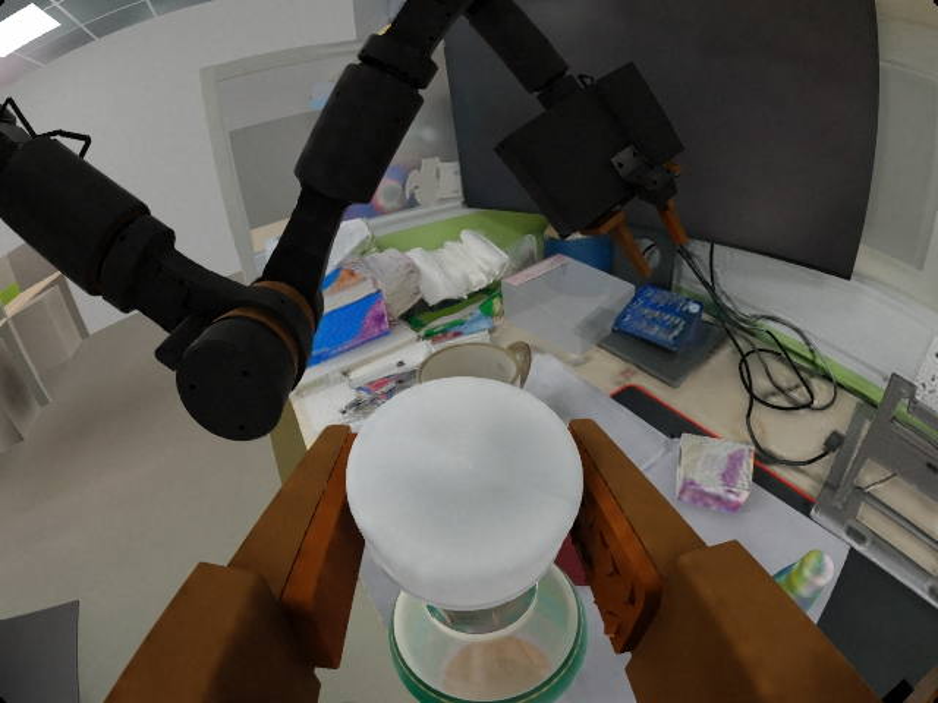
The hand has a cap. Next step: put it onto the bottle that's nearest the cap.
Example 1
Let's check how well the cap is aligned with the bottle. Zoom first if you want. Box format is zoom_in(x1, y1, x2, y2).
zoom_in(260, 273, 690, 703)
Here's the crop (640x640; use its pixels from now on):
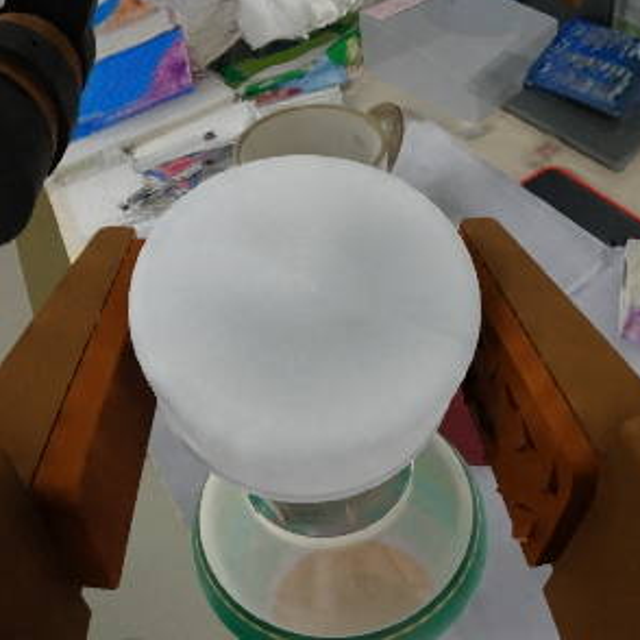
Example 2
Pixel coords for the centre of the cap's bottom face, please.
(303,358)
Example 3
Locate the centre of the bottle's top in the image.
(319,434)
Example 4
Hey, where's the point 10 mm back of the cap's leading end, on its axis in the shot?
(304,315)
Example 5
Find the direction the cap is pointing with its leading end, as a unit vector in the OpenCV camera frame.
[-0.02, 0.72, 0.69]
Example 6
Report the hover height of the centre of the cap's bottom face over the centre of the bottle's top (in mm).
26
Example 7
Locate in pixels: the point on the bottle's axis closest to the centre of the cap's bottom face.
(301,325)
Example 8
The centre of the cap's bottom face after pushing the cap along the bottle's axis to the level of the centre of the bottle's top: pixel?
(322,461)
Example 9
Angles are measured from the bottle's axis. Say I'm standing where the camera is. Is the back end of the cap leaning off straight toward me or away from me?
Toward
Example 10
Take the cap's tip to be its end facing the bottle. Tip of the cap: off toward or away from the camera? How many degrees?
Away, 12°
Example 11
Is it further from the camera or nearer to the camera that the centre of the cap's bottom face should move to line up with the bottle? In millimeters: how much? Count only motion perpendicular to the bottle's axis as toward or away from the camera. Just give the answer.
4 mm further
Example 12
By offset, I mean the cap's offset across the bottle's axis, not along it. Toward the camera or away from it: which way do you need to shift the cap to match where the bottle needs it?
Away
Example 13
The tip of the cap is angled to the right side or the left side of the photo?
It is angled to the left side.
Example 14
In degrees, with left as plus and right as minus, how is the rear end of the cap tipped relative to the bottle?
-4°
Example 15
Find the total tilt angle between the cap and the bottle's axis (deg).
12
